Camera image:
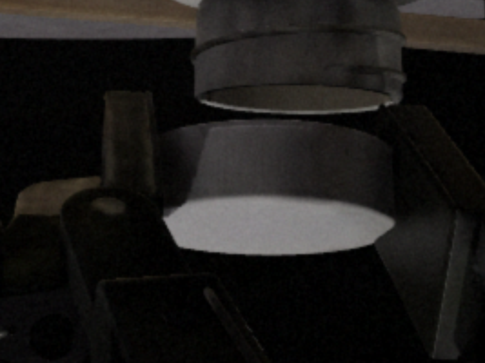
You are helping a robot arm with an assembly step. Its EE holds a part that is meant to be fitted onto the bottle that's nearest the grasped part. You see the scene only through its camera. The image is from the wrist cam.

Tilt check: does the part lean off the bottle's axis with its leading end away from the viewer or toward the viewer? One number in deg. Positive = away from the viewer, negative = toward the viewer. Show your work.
If it were straight, the part would be seen about 85° from end-on
It's seen about 74° from end-on
Its tail end leans 85 - 74 = 11° toward the viewer, so its leading end points away from the viewer
=> 11
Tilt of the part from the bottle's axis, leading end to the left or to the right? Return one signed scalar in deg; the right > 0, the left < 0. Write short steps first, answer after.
Leading end at (261, 158)
10 mm back along its center line: (263, 221)
If it were straight, that would be at (260, 222)
The difference has a component of 2.2 px to the right
At about 6.61 px/mm, that's 2.2 / 6.61 = 0.3 mm
Its tail end leans asin(0.3 / 10) = 2° that way, so its leading end points to the left
=> -2
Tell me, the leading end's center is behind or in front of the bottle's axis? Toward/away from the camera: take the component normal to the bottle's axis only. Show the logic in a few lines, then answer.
Leading end at (261, 158), bottle at (296, 100)
Gap along the axis ≈ 11.6 mm
Pushed straight on, it lands at (261, 85)
Its miss has a component of 14.3 px toward the viewer
Scale that way ≈ 0.93 px/mm
Offset = 14.3 / 0.93 = 15.4 mm
=> in front
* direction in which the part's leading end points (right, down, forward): [0.05, -0.92, 0.39]
